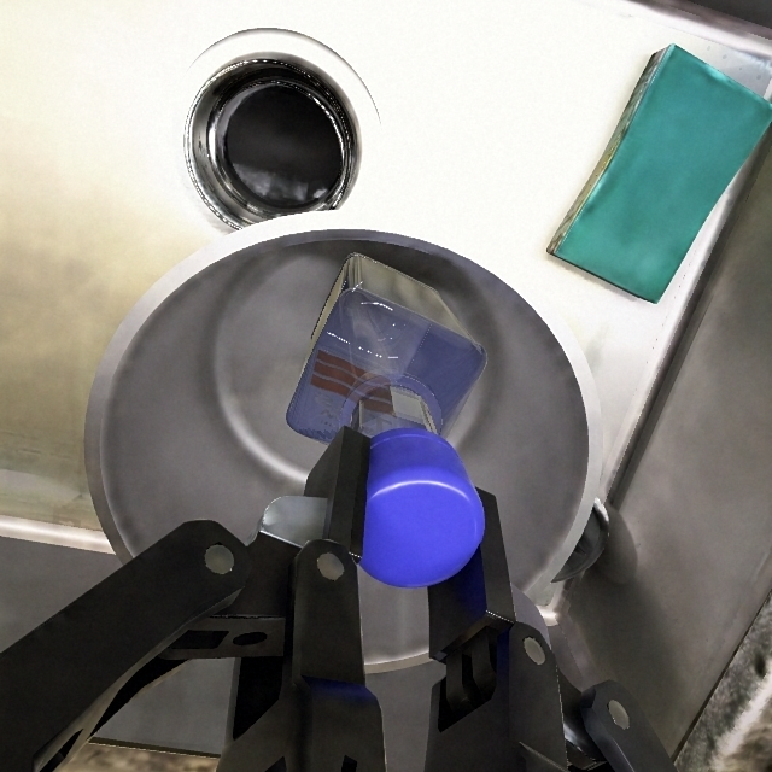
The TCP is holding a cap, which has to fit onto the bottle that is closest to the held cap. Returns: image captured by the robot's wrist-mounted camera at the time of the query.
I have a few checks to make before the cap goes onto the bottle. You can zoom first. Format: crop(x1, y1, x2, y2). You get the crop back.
crop(290, 390, 500, 600)
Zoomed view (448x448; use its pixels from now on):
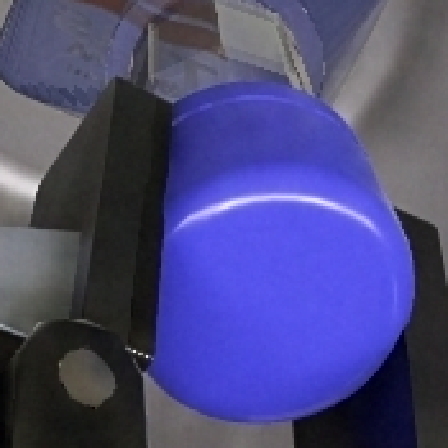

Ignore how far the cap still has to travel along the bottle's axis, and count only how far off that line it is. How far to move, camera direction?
2.7 mm toward the camera.

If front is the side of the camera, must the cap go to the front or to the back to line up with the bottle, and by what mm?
To the front, 2.7 mm.

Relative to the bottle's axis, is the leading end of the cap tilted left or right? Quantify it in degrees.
Left, 4°

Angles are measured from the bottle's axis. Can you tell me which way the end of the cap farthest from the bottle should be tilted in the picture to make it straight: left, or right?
Left

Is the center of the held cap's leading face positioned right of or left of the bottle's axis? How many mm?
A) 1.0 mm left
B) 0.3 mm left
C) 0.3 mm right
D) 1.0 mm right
D

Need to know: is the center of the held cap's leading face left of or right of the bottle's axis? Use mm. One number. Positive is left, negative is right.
-1.0
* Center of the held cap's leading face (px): (242, 202)
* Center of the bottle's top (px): (224, 139)
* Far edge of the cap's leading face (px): (259, 313)
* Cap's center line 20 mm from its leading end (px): (270, 298)
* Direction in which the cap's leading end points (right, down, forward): [-0.11, -0.32, 0.94]
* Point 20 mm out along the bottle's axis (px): (236, 219)

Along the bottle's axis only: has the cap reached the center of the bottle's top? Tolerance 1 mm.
No
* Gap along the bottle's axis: 11.8 mm
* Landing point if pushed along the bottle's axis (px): (235, 156)
